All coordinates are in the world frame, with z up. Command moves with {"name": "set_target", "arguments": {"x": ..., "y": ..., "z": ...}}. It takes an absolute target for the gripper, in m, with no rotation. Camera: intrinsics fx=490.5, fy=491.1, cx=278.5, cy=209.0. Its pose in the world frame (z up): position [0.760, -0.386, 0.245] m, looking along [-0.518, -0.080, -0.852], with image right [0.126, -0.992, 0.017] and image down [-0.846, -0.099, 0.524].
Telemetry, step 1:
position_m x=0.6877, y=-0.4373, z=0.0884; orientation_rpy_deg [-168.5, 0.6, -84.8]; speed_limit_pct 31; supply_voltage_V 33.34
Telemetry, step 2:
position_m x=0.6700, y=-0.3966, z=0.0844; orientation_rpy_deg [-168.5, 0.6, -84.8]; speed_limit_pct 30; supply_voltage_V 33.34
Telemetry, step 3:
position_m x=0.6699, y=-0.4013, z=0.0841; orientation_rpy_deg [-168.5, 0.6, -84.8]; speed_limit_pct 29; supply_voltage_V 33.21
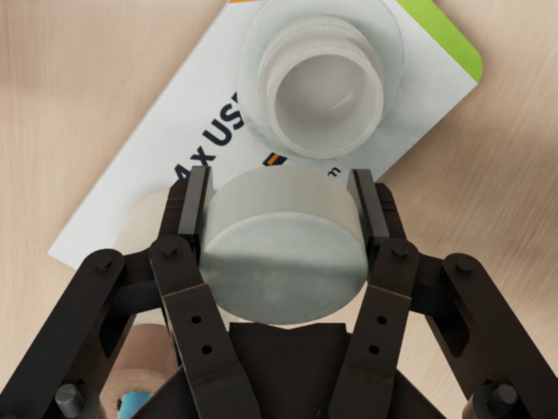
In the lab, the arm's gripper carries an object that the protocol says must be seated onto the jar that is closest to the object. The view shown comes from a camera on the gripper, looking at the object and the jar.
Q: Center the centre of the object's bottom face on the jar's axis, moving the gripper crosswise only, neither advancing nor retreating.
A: {"name": "set_target", "arguments": {"x": 0.7029, "y": -0.4143, "z": 0.0841}}
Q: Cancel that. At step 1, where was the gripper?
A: x=0.6877, y=-0.4373, z=0.0884
